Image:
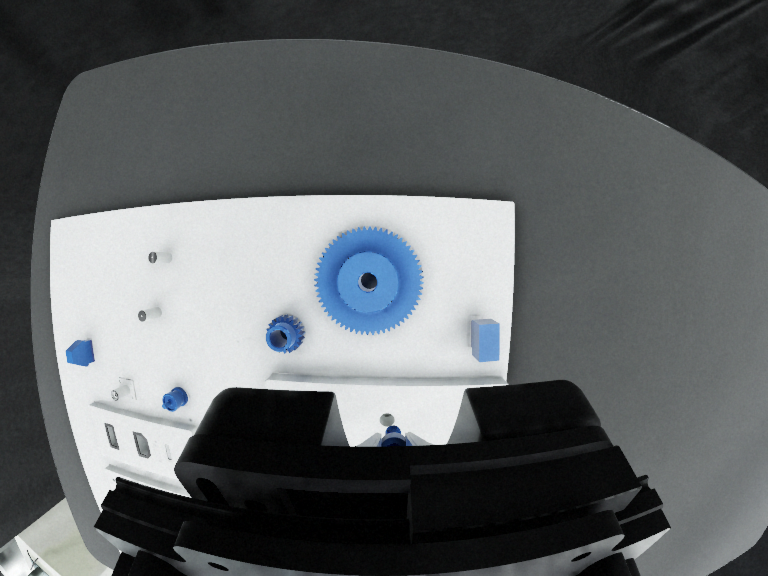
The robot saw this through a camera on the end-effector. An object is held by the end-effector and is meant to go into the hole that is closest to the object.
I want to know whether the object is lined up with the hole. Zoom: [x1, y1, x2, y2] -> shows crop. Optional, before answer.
[350, 380, 450, 480]
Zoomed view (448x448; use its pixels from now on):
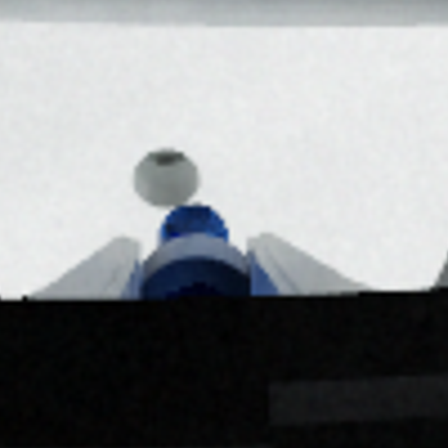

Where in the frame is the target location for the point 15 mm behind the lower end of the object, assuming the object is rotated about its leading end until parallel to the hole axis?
x=195, y=296

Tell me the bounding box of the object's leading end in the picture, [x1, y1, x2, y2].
[157, 201, 228, 266]

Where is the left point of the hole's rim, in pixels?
x=132, y=180

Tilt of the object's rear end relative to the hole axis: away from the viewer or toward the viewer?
toward

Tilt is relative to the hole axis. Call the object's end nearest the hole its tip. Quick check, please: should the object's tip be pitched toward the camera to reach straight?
Yes

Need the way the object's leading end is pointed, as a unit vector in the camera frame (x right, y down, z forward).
[0.01, 0.12, 0.99]

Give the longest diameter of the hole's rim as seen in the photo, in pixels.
67

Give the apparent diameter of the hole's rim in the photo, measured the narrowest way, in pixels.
58

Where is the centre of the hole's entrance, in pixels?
x=166, y=179

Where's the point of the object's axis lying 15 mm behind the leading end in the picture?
x=195, y=273

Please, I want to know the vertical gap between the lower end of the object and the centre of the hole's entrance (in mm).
26.6

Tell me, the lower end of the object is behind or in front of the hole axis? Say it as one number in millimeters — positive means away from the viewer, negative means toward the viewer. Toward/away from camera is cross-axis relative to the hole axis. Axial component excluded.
-5.5

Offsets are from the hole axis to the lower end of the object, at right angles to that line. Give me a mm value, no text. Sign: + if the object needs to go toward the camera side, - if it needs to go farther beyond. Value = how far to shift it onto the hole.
-5.5

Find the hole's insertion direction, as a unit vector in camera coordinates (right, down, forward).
[0.01, -0.07, 1.00]

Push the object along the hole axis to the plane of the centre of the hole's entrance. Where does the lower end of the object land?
x=189, y=143
